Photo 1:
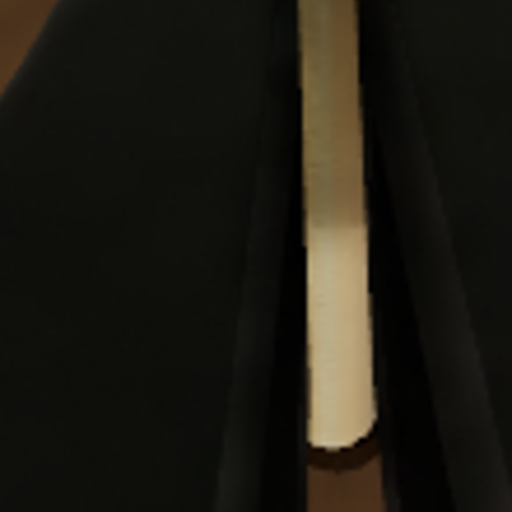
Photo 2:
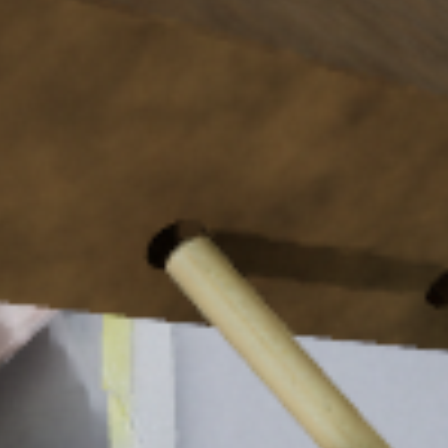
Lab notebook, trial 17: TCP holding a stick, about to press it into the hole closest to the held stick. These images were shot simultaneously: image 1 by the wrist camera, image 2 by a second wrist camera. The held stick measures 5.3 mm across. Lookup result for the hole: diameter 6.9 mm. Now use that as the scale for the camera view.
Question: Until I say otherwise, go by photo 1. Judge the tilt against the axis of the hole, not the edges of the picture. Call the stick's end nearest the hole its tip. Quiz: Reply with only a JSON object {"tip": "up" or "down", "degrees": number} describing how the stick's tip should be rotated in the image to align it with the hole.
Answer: {"tip": "up", "degrees": 24}
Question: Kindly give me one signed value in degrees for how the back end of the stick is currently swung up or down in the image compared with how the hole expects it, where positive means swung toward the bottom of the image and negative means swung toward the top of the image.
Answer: -24°
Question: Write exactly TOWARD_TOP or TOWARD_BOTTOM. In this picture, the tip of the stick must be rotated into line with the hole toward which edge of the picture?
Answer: TOWARD_TOP
